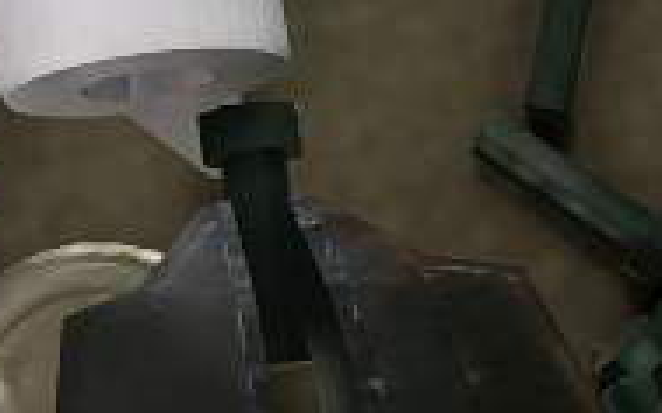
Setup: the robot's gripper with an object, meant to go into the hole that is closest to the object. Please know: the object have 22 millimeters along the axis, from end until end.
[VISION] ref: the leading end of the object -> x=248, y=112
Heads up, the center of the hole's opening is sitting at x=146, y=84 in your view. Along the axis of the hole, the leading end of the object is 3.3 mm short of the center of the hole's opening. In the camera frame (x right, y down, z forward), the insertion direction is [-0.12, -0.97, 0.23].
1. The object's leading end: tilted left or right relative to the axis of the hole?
right
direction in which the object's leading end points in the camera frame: [-0.10, -0.96, 0.26]
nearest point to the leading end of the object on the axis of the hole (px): x=151, y=122
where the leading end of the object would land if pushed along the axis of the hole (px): x=242, y=75
